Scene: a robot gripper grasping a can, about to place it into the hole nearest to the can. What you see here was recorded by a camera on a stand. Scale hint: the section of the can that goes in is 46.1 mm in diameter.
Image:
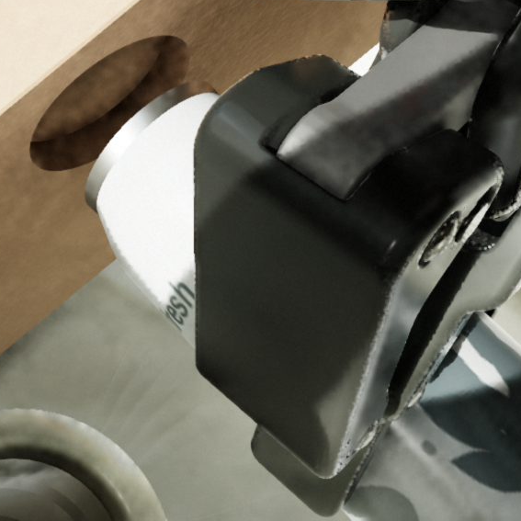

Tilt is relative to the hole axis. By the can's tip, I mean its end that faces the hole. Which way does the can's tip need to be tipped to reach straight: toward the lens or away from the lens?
Toward the lens, by 2°.
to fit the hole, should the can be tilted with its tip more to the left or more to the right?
right
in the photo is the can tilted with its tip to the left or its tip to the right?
left
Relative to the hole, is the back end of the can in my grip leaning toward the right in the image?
Yes
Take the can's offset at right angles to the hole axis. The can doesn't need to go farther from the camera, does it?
No, it doesn't.
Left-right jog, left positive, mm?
1.2 mm
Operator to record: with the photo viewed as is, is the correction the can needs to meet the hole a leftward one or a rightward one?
Leftward
